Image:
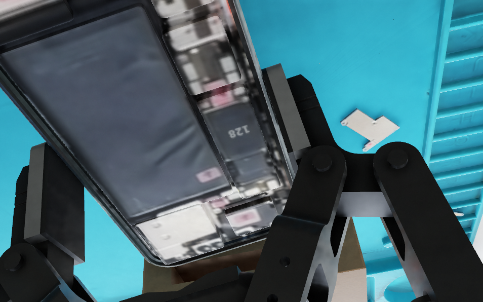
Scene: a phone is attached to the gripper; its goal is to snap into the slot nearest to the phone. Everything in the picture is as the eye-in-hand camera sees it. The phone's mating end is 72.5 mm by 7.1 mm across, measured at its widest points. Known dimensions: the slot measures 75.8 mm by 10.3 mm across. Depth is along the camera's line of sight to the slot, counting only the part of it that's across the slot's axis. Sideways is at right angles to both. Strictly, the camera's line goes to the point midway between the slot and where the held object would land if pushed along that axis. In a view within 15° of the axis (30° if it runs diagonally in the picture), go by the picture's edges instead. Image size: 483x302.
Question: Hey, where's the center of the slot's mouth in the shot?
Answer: (246, 261)
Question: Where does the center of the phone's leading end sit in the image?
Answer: (232, 243)
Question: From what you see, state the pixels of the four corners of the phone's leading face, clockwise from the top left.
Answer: (170, 256), (293, 217), (297, 229), (171, 269)
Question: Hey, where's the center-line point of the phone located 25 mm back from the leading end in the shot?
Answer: (214, 211)
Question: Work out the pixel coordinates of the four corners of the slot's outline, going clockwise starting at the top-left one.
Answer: (171, 265), (321, 237), (325, 256), (171, 285)
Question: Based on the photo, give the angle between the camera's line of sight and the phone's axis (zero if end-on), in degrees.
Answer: 36 degrees
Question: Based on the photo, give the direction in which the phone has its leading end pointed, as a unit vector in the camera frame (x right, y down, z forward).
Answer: [0.26, 0.64, 0.72]
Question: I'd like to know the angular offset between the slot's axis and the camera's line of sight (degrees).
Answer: 30 degrees
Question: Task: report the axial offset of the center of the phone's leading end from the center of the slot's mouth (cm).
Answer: 2.18 cm
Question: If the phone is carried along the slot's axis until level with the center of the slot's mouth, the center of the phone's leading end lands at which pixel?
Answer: (242, 265)
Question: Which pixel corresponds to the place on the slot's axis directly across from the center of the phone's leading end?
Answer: (236, 238)
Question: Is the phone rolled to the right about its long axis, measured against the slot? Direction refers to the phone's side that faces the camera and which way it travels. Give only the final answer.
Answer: yes
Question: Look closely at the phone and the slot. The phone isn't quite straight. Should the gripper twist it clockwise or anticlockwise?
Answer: clockwise
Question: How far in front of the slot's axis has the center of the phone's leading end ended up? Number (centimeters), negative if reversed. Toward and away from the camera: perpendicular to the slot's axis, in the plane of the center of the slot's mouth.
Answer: 0.12
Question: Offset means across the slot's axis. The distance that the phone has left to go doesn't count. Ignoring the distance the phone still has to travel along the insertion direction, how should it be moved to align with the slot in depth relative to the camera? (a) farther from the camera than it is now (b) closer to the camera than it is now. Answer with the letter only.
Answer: a
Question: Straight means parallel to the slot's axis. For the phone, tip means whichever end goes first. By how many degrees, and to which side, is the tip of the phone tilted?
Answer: 3° to the right
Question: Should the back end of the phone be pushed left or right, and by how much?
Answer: Right, 3°
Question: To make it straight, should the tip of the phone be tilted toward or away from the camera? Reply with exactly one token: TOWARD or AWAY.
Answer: AWAY
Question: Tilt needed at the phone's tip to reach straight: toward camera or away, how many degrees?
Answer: Away, 4°
